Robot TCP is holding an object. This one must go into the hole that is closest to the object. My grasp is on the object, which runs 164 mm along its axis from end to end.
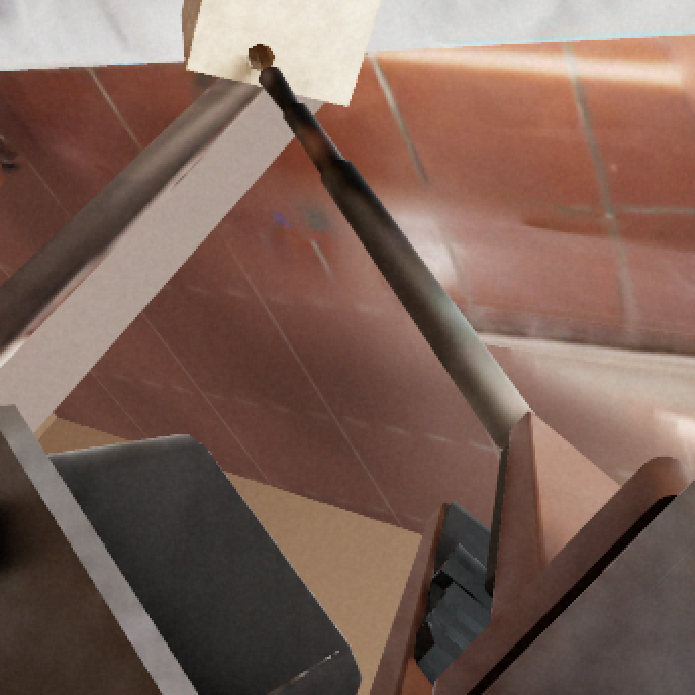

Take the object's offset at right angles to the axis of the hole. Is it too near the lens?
No
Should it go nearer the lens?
Yes
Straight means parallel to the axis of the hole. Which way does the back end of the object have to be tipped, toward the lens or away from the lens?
Toward the lens
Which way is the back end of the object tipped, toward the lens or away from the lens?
Away from the lens
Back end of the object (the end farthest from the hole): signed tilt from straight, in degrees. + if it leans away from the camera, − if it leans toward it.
14°
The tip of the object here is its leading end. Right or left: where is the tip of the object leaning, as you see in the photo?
left
